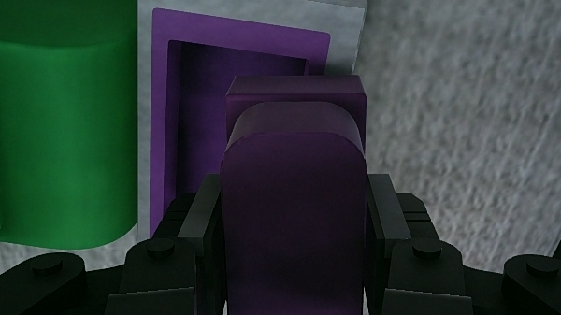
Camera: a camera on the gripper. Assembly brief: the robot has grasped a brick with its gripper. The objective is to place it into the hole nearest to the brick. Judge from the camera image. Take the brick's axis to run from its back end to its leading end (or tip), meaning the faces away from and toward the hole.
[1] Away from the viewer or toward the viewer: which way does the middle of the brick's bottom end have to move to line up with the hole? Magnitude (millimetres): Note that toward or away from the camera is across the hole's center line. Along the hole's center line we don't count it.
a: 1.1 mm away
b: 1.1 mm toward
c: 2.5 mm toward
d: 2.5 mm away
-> b
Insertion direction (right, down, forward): [0.04, -0.56, 0.83]
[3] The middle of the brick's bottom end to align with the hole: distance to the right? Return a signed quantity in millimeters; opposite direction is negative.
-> -19.3
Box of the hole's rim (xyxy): [161, 39, 310, 258]
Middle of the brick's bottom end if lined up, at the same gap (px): (224, 179)
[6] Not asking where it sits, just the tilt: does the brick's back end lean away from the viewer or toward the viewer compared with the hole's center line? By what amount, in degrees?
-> Toward, 14 degrees
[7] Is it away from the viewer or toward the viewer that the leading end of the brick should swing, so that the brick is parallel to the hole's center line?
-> Toward
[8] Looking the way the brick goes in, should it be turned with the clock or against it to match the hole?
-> With it
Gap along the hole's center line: 8.4 mm
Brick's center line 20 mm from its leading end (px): (296, 228)
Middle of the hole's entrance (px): (228, 161)
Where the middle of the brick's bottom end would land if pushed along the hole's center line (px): (299, 173)
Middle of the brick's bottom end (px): (298, 193)
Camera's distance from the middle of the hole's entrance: 16.9 cm
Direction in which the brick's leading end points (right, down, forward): [0.02, -0.34, 0.94]
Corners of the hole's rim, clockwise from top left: (167, 39), (310, 59), (276, 258), (161, 243)
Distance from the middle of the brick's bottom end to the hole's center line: 19.4 mm
